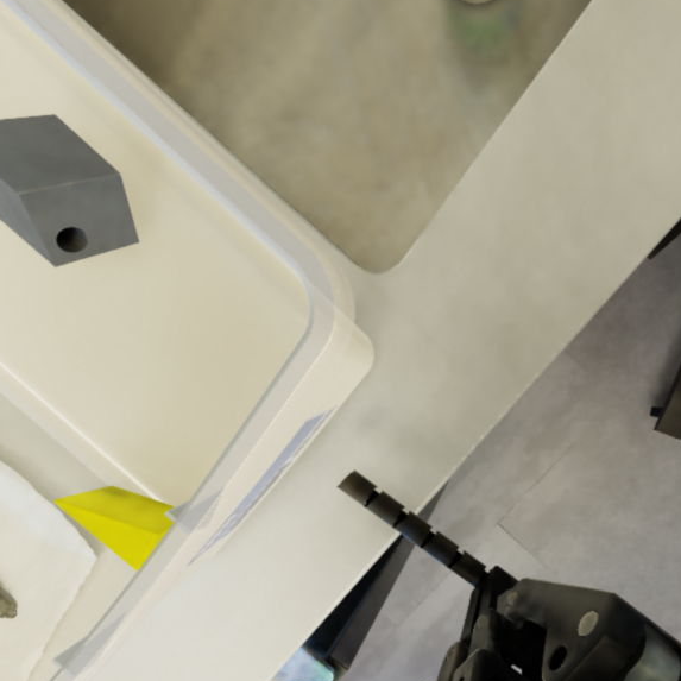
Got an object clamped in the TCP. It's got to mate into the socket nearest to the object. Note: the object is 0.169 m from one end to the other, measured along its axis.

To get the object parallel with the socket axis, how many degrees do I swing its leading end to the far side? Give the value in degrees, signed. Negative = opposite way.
-1
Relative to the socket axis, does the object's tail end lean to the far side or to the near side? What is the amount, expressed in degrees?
1° to the near side
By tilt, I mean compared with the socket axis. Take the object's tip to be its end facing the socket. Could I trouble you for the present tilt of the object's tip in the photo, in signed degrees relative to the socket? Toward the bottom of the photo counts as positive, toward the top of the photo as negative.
+5°
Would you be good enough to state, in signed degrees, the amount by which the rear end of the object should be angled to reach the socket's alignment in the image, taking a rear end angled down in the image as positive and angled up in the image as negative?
+5°
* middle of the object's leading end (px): (344, 477)
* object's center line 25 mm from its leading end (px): (390, 510)
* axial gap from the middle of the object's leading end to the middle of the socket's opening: 148.0 mm
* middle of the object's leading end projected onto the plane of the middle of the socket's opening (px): (72, 239)
